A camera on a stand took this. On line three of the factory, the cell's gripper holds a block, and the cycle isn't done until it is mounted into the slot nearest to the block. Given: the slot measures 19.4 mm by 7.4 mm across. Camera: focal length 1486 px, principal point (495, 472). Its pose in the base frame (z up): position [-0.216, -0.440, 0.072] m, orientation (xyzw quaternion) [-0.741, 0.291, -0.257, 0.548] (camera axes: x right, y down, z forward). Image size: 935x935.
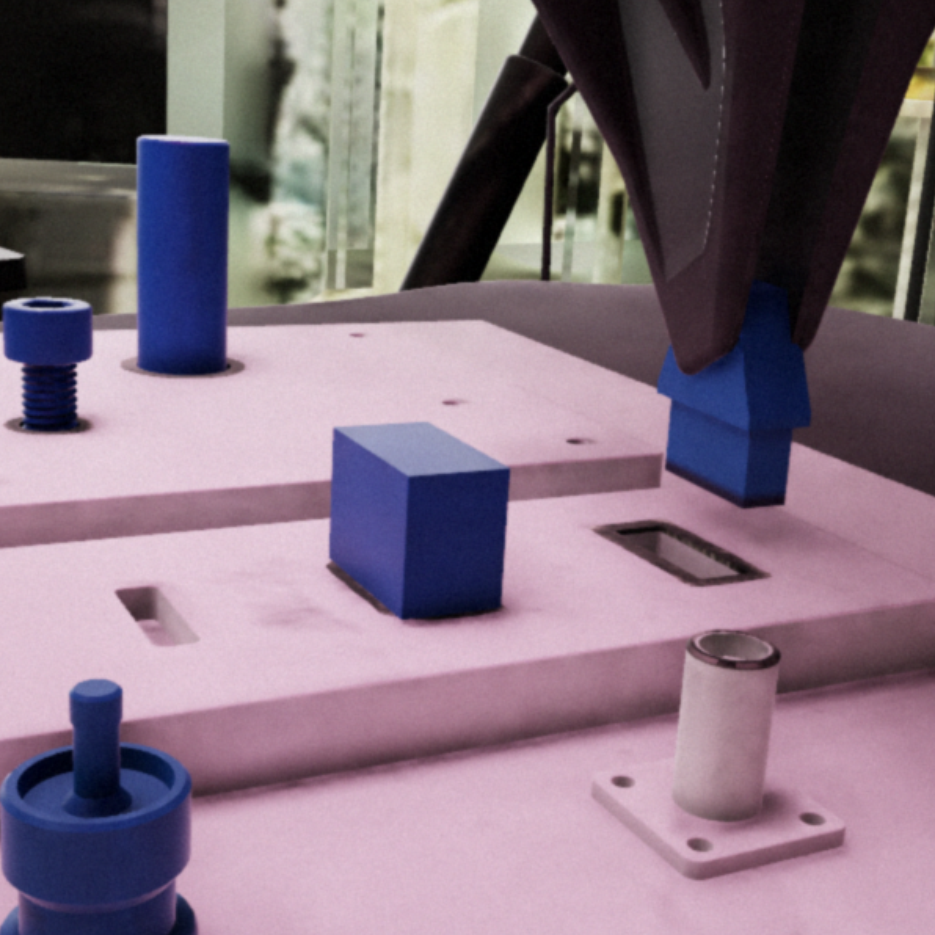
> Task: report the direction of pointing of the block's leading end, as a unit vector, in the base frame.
[0.01, 0.00, -1.00]

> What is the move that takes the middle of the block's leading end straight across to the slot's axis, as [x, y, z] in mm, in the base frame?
[-12.3, -3.0, 0.0]

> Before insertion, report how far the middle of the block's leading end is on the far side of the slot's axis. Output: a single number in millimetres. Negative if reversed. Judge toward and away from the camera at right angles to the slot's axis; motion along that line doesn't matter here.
11.7

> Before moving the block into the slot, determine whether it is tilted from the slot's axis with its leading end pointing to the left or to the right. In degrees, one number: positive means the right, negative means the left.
0.5

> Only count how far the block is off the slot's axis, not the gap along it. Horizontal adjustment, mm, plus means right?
-4.6 mm

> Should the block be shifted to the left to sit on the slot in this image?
Yes

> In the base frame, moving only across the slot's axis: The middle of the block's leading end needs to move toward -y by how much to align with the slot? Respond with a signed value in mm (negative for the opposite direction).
3.0

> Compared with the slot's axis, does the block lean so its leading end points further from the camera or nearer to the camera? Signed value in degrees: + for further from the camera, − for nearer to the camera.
0.4

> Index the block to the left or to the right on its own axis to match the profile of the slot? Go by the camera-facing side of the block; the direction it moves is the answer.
Right

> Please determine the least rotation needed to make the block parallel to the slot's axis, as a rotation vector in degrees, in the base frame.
[0, 1, 0]
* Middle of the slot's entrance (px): (679, 550)
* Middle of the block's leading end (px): (722, 486)
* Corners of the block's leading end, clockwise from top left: (664, 469), (704, 465), (785, 504), (742, 508)
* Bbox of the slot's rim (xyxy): [612, 525, 750, 579]
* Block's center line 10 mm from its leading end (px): (730, 411)
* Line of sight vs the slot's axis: 72.1°
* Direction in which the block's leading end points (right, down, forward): [-0.05, 0.96, 0.27]
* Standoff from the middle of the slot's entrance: 5.6 mm
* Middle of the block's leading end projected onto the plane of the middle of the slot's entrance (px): (718, 527)
